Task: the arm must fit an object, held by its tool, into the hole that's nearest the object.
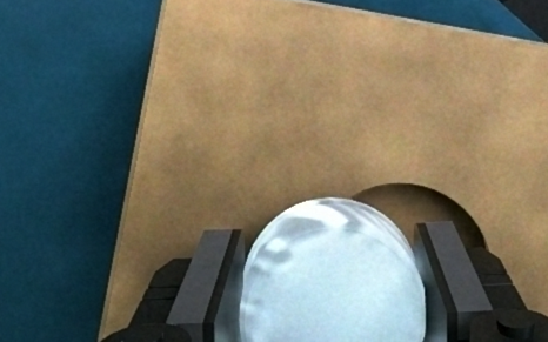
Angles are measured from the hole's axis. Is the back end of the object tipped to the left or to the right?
right
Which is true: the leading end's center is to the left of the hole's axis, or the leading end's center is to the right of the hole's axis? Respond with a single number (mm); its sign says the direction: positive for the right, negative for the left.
-13
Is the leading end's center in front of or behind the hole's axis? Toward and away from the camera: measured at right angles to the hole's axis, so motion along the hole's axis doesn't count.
in front
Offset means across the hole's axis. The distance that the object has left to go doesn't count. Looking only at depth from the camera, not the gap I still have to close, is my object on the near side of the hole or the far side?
It's on the near side.
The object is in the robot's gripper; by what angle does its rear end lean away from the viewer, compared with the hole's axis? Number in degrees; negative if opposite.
-1
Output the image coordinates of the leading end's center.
[331, 284]
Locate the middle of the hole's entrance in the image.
[400, 275]
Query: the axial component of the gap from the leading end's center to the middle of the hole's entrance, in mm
15 mm
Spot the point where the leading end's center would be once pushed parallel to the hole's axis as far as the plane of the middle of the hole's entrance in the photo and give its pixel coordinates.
[335, 257]
